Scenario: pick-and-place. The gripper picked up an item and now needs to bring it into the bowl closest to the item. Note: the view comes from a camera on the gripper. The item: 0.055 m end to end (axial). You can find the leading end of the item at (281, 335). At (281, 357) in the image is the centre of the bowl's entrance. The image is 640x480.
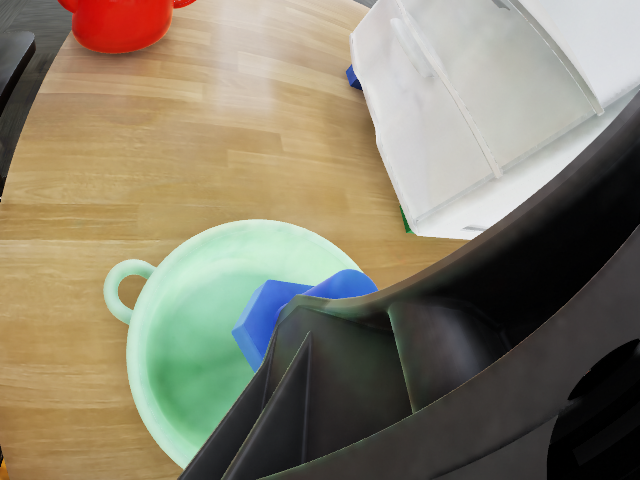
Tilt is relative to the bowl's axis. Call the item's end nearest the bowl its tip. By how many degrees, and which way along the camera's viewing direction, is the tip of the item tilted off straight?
7° toward the camera

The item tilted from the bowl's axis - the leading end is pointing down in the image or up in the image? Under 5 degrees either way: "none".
down

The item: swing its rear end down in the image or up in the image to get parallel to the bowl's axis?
down

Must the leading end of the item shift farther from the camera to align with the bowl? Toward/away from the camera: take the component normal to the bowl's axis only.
yes

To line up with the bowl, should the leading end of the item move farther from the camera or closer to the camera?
farther
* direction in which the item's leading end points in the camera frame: [-0.57, 0.45, 0.69]
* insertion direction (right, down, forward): [-0.49, 0.36, 0.80]
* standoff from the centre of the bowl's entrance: 18 mm
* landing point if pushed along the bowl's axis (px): (267, 338)
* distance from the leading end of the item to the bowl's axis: 12 mm
